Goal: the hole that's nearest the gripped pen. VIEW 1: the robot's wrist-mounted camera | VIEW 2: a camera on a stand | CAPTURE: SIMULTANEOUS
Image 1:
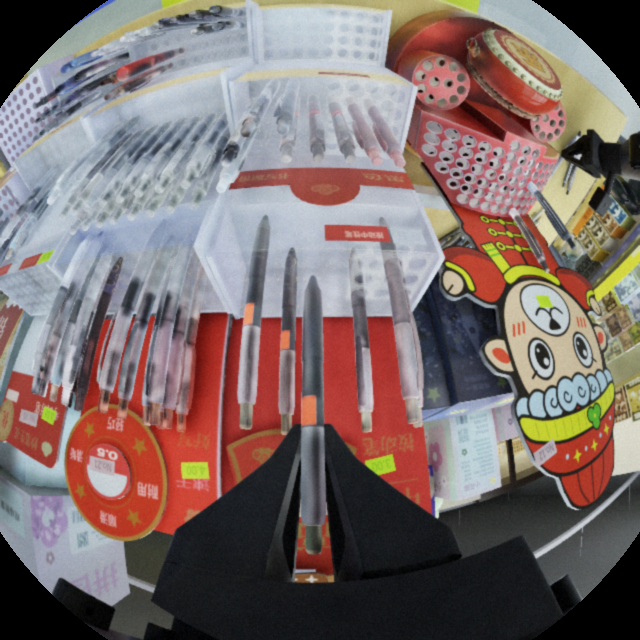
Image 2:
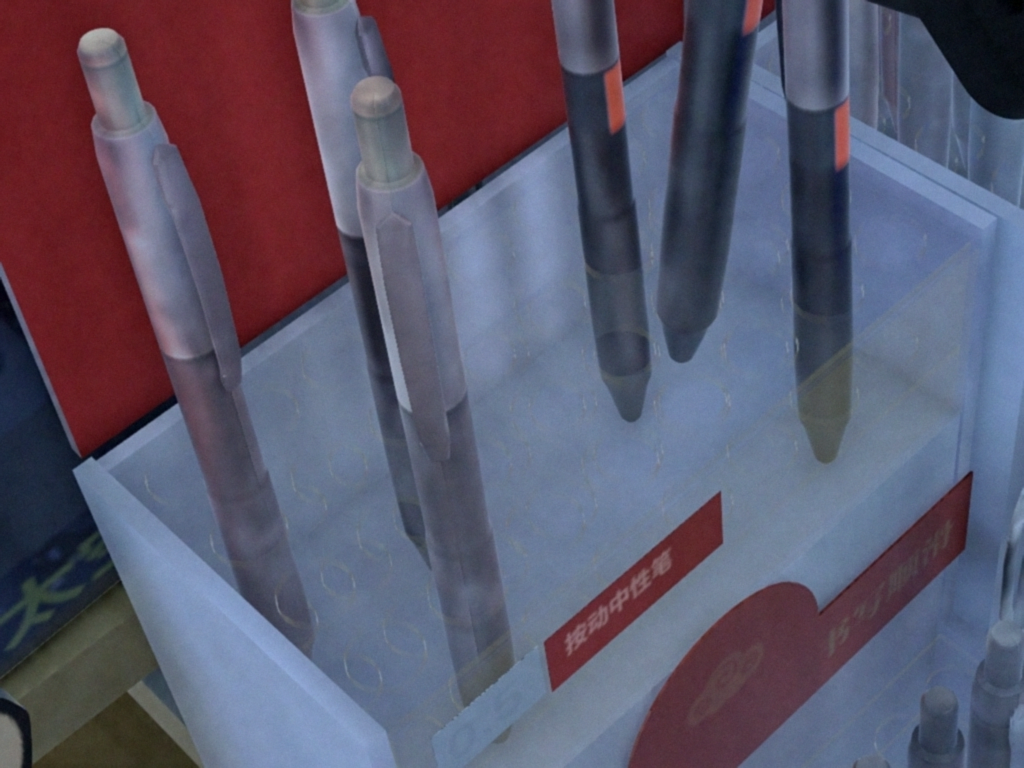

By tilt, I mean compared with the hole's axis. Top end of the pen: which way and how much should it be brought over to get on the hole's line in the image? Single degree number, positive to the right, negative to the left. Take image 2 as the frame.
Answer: -6°
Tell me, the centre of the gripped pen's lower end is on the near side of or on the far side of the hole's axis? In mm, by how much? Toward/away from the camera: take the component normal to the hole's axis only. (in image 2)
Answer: 1.9 mm to the far side
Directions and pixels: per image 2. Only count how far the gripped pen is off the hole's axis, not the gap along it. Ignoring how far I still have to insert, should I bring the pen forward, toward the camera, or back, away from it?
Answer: I should bring it forward.
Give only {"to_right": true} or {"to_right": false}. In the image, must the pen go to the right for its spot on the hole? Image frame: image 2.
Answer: {"to_right": true}
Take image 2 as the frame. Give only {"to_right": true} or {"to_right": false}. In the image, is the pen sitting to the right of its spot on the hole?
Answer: {"to_right": false}
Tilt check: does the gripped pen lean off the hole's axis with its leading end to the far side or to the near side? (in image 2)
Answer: Far side
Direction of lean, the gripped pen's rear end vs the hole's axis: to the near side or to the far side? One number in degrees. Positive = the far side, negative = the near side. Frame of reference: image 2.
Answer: -4
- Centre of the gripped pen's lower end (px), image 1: (312, 276)
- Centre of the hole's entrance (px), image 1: (313, 262)
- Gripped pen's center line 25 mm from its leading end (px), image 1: (312, 308)
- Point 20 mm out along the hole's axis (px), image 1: (313, 288)
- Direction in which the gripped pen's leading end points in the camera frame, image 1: [-0.01, -0.80, 0.59]
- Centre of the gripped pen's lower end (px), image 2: (680, 357)
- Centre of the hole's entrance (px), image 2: (692, 401)
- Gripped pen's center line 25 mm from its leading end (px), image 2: (692, 260)
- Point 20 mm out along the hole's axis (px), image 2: (689, 321)
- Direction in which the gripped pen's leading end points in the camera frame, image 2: [0.00, 0.59, 0.81]
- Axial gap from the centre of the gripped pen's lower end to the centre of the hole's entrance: 9.1 mm
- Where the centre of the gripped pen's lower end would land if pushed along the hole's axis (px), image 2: (682, 392)
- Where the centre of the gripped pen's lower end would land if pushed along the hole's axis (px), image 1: (312, 265)
